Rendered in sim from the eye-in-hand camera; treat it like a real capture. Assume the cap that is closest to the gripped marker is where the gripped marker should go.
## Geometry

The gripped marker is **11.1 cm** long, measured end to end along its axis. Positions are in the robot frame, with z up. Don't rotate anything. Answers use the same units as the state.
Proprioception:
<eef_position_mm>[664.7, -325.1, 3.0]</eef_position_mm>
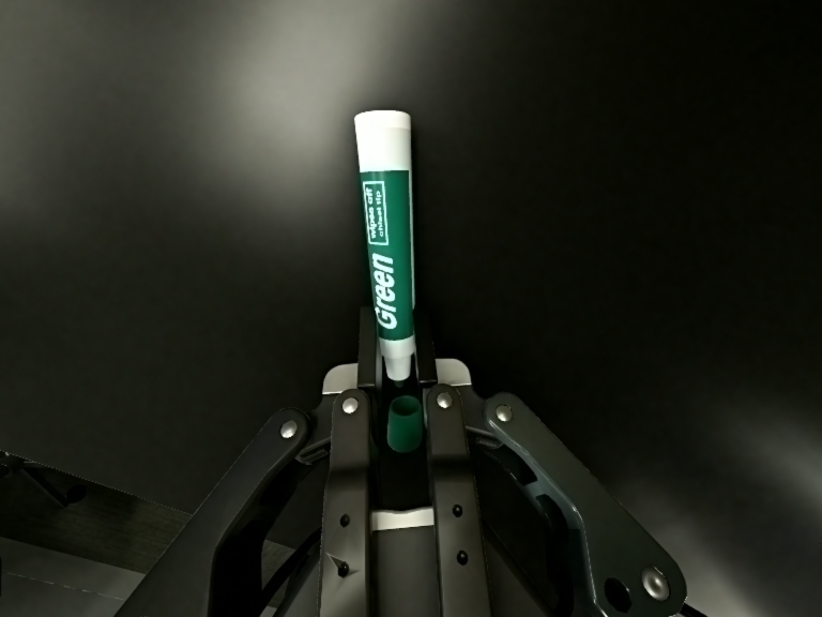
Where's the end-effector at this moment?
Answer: [664.7, -325.1, 3.0]
